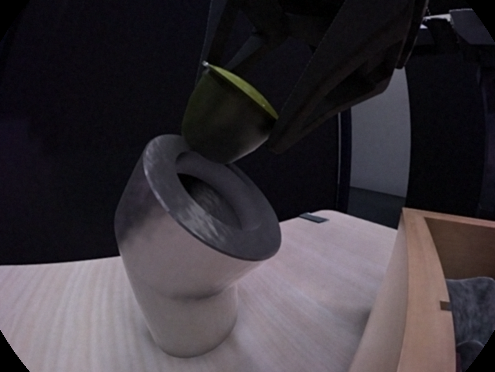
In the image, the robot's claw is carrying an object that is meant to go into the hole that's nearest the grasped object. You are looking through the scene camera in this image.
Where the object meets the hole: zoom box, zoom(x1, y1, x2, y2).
zoom(100, 40, 360, 300)
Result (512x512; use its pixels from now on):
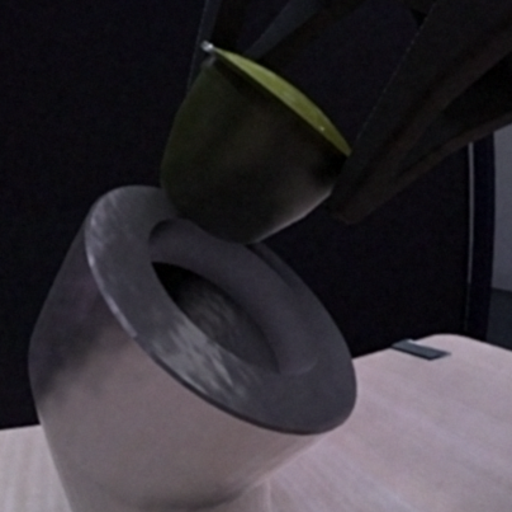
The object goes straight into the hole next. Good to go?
Not yet. Move the object 18.4 mm to the right and 23.0 mm toward the viewer. Then push it straight in.
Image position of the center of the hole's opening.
(240, 288)
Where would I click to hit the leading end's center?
(203, 211)
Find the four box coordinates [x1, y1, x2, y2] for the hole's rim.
[147, 218, 319, 374]
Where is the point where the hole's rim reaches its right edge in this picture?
(319, 349)
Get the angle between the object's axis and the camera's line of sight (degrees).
71°
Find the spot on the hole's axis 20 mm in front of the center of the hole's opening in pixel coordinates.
(301, 219)
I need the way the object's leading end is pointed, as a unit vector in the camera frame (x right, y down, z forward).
[-0.65, 0.69, 0.32]
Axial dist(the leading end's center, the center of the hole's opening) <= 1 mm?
yes
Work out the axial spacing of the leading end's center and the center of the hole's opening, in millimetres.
0.3 mm
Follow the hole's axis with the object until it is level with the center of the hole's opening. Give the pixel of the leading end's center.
(203, 212)
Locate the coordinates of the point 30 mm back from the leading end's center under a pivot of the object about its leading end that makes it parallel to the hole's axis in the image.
(275, 121)
